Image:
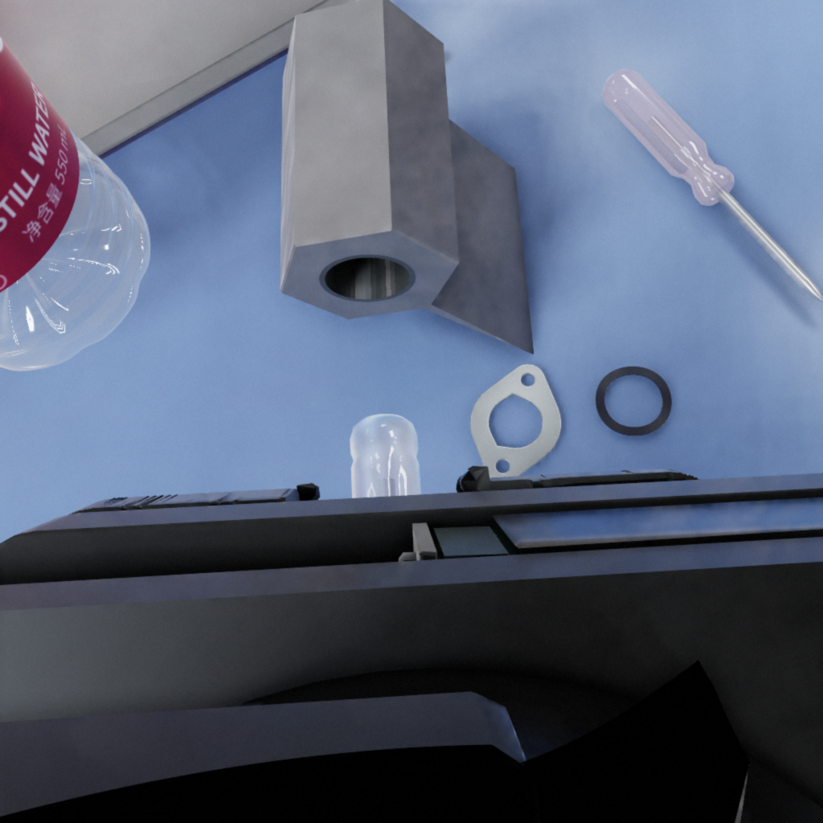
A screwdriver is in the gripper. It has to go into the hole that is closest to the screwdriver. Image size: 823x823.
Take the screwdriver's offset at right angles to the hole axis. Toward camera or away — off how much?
3 mm toward the camera.
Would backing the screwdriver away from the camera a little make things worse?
No
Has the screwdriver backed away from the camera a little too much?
No
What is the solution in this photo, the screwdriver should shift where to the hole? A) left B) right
A
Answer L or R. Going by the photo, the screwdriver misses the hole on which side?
R
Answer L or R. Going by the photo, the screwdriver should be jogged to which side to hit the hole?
L
